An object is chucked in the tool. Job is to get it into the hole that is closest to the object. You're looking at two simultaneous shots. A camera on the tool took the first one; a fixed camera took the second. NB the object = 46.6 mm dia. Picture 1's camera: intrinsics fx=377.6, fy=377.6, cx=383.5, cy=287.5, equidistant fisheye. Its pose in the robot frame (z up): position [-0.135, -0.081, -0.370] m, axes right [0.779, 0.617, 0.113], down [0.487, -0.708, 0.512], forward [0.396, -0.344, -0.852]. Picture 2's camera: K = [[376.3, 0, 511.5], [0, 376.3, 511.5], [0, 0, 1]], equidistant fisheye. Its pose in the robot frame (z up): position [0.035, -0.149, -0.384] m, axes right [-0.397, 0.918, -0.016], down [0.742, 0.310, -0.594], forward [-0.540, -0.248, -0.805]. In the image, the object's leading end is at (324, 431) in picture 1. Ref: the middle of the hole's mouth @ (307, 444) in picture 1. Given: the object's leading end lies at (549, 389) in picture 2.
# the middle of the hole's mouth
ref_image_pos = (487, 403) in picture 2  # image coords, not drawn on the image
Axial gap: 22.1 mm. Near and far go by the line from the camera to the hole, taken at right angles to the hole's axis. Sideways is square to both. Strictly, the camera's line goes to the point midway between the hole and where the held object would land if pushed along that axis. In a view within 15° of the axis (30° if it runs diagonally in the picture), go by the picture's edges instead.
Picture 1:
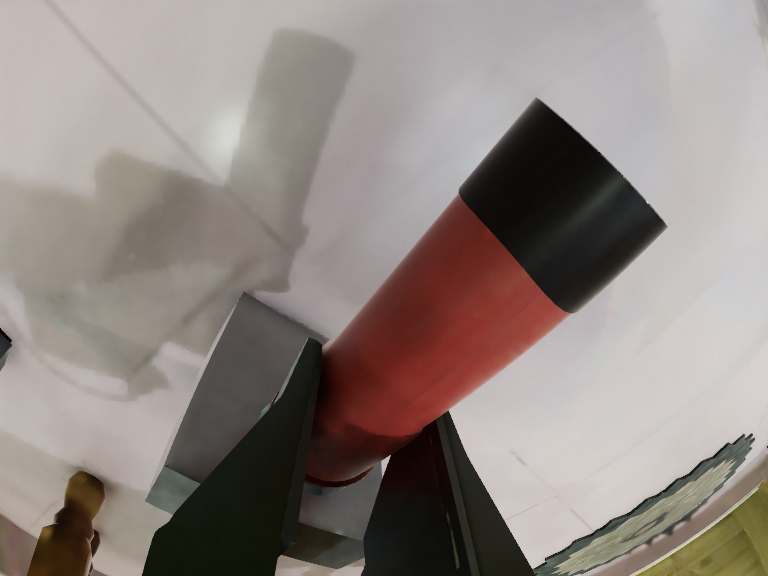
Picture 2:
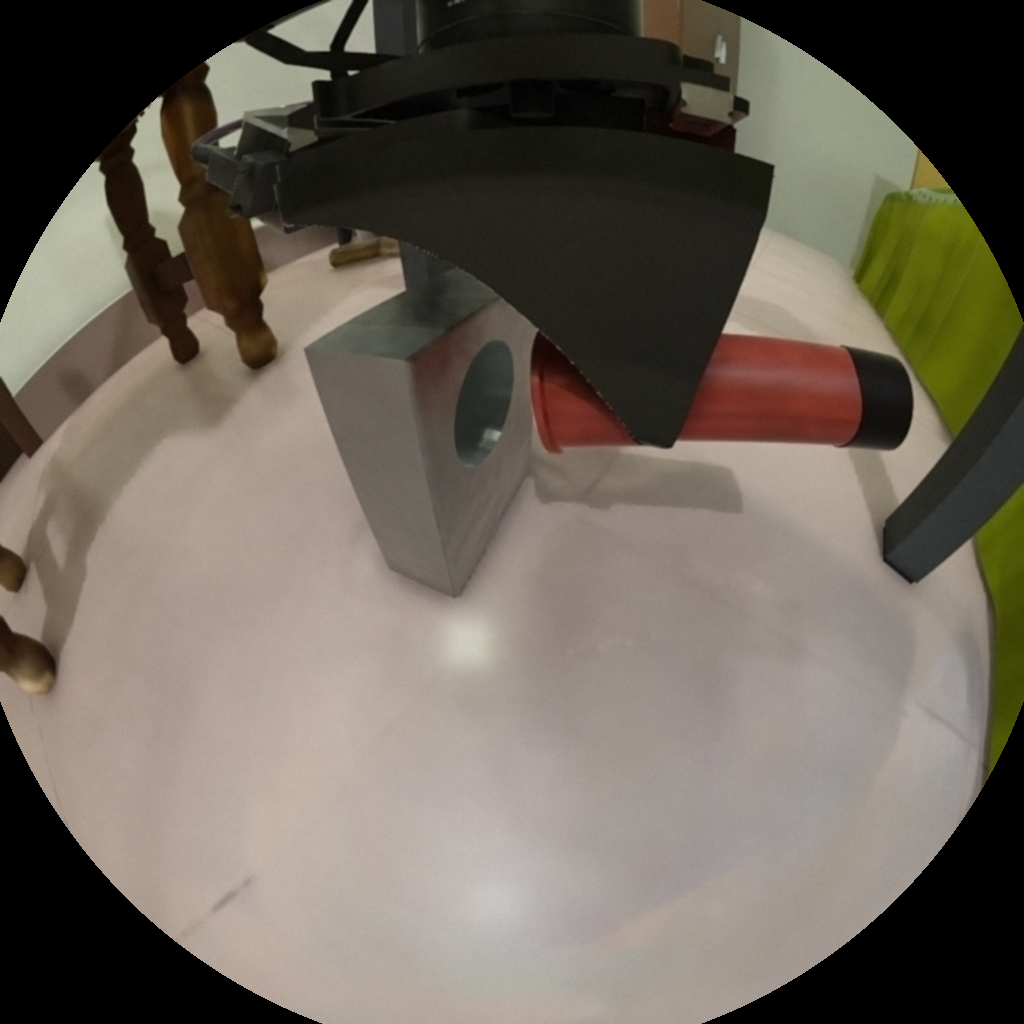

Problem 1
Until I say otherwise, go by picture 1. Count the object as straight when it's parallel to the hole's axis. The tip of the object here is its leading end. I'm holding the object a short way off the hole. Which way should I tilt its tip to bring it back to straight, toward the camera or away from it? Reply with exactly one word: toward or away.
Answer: toward
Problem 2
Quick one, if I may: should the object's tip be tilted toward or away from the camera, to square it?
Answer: Toward
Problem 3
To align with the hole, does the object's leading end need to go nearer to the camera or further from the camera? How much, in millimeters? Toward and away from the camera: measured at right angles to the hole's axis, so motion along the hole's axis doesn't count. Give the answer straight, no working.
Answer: further, 10.4 mm
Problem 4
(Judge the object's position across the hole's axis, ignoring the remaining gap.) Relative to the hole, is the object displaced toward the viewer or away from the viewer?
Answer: Toward the viewer
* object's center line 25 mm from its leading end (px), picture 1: (352, 406)
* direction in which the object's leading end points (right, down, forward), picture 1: [-0.50, 0.62, 0.60]
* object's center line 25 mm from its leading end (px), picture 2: (620, 386)
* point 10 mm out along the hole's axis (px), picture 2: (512, 409)
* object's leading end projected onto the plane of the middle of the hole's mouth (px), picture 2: (492, 377)
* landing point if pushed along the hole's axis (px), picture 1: (296, 457)
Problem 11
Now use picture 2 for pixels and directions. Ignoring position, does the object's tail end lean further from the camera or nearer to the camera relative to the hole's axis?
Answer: nearer
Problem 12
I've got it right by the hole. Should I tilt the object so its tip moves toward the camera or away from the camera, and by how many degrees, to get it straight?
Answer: Tip toward the camera, 2°
